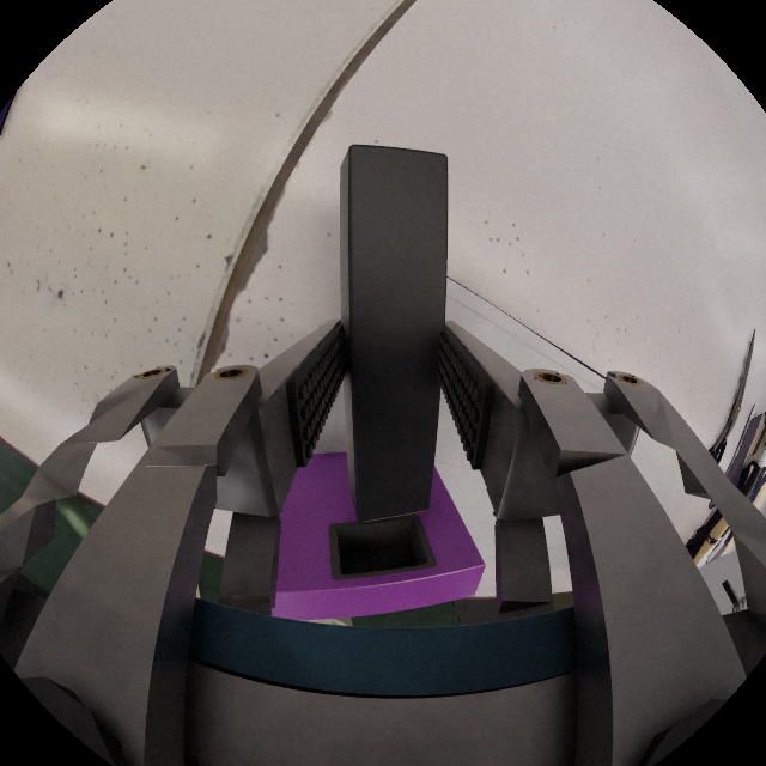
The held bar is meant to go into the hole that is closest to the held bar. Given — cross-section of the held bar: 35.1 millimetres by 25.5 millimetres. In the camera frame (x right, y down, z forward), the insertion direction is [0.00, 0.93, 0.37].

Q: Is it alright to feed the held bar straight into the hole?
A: Not yet. Roll the held bar 5° clockwise, as seen from its back end. Shift the held bar 4 mm left and 19 mm closer to the camera. Then guide it straight in.
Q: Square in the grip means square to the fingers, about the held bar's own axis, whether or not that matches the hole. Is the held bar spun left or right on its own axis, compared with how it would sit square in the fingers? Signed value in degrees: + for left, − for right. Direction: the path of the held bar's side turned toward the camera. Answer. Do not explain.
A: -16
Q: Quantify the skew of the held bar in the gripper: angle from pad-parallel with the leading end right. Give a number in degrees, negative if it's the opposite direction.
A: 0
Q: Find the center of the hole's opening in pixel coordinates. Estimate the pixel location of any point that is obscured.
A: [379, 545]
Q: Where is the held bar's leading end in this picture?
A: [388, 500]
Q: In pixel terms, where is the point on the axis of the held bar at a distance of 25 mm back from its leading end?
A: [388, 460]
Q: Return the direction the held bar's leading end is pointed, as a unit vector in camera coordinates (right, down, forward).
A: [0.00, 0.93, 0.36]
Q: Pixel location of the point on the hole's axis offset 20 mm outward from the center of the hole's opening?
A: [379, 516]
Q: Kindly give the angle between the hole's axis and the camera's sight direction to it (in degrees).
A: 40
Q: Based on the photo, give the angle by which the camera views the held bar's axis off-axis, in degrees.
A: 48
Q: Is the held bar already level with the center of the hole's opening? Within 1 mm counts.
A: no
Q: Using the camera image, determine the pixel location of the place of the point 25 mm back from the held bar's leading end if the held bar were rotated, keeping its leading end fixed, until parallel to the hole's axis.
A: [388, 460]
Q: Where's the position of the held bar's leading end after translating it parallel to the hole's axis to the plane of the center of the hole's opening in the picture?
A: [387, 518]
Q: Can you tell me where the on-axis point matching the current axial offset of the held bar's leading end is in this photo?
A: [379, 528]
